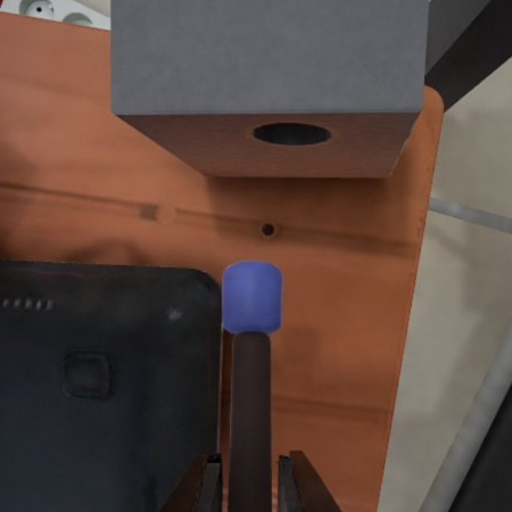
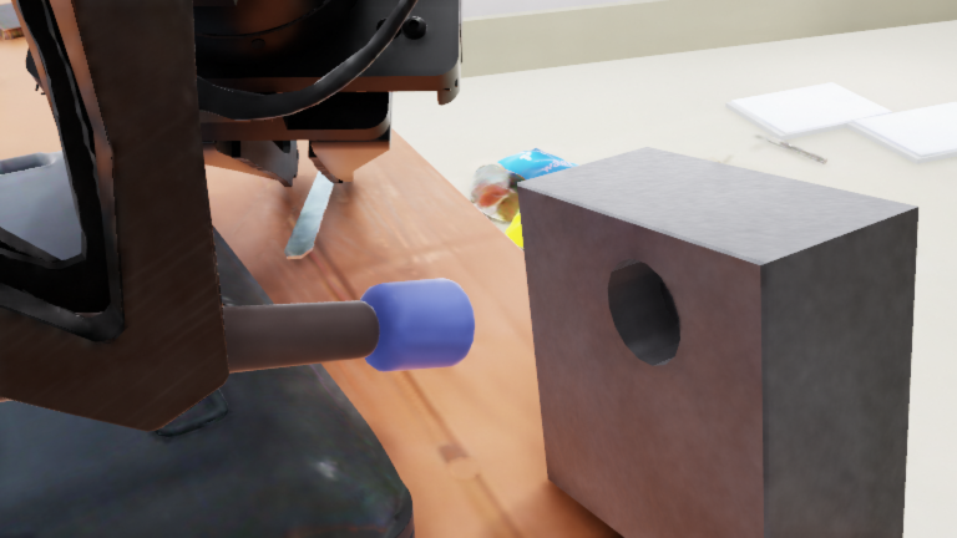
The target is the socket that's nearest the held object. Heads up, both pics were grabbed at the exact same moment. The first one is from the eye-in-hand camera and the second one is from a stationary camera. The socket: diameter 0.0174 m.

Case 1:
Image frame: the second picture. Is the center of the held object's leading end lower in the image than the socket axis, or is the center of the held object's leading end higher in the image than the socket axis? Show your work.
Leading end at [457, 321], socket at [642, 312]
Gap along the axis ≈ 28.9 mm
Pushed straight in, it lands at [613, 268]
Its miss has a component of 51.2 px up in the image
Scale that way ≈ 6.3 px/mm
Offset = 51.2 / 6.3 = 8.1 mm
=> higher

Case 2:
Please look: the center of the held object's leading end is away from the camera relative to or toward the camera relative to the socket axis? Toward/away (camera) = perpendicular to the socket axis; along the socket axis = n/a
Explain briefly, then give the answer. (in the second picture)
The second picture: leading end at [457, 321], socket at [642, 312]
The first picture: leading end at [252, 265], socket at [291, 135]
Let g be the gap along the axis, d the offset away from the second picture's camera, and s the offset downward in the second picture
s ≈ -8.1 mm
In the second picture it looks 25.6 mm out along the axis: 0.82 g + 0.56 d + 0.02 s = 25.6
In the first picture it looks -7.3 mm across the axis (right is positive): -0.82 d + 0.57 s = -7.3
Solving: g = 29.2 mm, d = 3.3 mm
=> away

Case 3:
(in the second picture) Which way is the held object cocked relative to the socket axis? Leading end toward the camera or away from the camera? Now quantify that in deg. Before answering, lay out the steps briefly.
If it were straight, the held object would be seen about 66° from end-on
It's seen about 56° from end-on
Its tail end leans 66 - 56 = 10° toward the camera, so its leading end points away from the camera
=> 10 deg away

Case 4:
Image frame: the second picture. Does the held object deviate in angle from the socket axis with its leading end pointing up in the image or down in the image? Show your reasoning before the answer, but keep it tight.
Leading end at [457, 321]
30 mm back along its center line: [265, 336]
If it were straight, that would be at [263, 388]
The difference has a component of 45.9 px up in the image
At about 7.58 px/mm, that's 45.9 / 7.58 = 6.1 mm
Its tail end leans asin(6.1 / 30) = 12° that way, so its leading end points down in the image
=> down
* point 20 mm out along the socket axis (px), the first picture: [288, 227]
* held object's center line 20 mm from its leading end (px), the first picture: [251, 358]
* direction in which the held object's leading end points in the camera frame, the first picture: [0.00, -0.98, 0.18]
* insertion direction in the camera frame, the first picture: [0.04, -0.99, -0.10]
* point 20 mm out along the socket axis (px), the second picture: [536, 352]
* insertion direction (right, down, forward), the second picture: [0.86, -0.27, 0.44]
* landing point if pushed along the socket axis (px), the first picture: [257, 127]
